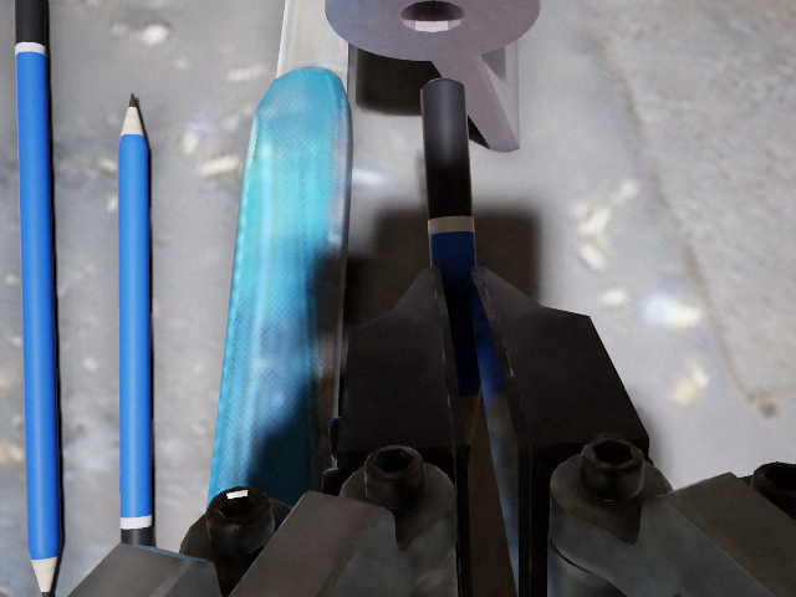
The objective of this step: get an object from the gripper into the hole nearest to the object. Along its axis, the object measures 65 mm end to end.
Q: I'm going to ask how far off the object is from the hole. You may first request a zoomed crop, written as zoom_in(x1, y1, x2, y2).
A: zoom_in(300, 0, 600, 300)
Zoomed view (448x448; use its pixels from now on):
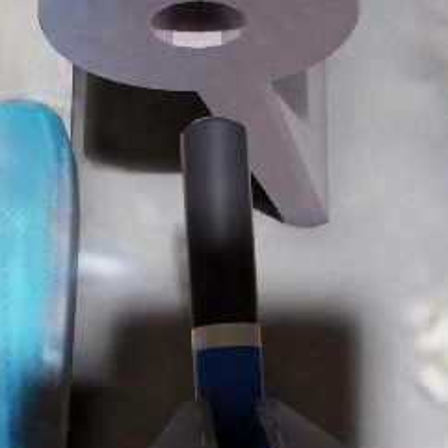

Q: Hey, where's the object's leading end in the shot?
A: (213, 120)

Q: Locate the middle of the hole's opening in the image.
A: (198, 25)

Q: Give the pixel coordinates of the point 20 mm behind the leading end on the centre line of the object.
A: (223, 297)

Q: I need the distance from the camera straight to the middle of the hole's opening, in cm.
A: 14.1 cm

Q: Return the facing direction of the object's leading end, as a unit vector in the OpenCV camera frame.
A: [-0.06, -1.00, 0.05]

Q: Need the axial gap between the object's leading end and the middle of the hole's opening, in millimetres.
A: 10.5 mm

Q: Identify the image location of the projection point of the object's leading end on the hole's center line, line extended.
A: (198, 114)

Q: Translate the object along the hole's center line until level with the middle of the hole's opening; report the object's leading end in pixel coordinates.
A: (212, 31)

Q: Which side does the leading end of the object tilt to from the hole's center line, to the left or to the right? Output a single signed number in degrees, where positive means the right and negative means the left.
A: -3

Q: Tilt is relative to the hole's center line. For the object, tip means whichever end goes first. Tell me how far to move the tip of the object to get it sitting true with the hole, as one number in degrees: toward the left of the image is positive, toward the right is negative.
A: -3°

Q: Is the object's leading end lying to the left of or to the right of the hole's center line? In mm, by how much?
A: right, 1.6 mm

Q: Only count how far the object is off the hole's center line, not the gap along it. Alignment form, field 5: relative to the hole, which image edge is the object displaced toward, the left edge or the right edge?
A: Right edge

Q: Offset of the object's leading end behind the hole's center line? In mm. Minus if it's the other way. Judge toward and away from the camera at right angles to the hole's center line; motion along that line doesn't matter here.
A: 1.6

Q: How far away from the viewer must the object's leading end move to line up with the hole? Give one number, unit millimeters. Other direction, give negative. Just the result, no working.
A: -1.6

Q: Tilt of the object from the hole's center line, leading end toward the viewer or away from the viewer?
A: toward

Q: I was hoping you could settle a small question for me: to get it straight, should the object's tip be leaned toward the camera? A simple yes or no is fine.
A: No
